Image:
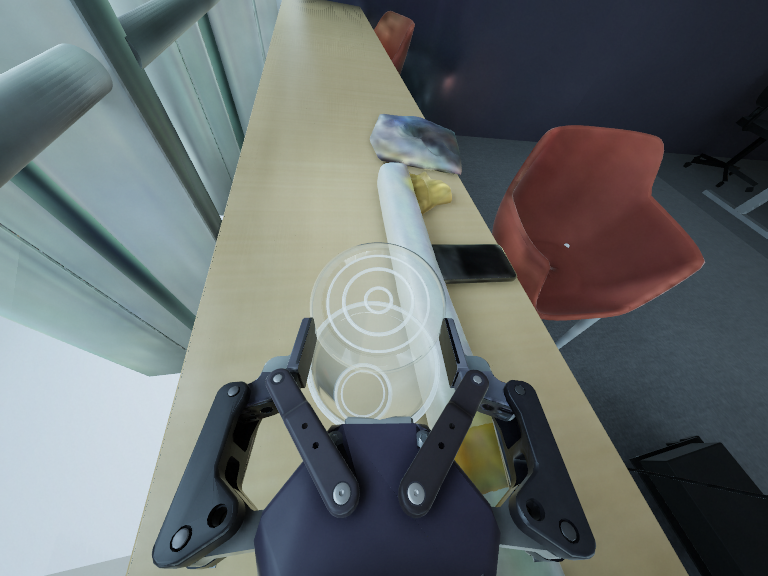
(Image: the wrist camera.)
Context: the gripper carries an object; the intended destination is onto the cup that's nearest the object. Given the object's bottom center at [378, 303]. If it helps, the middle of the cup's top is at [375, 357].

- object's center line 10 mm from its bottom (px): [378, 299]
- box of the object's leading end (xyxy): [310, 246, 445, 374]
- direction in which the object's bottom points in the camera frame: [-0.03, 0.37, 0.93]
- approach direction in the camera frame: [-0.14, 0.56, 0.82]
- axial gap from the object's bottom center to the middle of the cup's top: 14.8 mm
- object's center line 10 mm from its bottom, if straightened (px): [380, 296]
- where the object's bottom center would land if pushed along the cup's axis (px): [376, 313]
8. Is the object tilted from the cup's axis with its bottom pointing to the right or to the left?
right
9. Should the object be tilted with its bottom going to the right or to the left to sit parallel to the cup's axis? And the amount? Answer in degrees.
left, 3°
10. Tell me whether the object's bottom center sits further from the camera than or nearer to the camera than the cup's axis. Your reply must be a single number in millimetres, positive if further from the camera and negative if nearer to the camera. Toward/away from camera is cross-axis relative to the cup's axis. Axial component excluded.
33.7
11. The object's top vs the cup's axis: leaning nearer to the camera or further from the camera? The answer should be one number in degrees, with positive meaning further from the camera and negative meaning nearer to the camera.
-14
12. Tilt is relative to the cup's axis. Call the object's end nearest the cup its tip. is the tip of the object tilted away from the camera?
yes
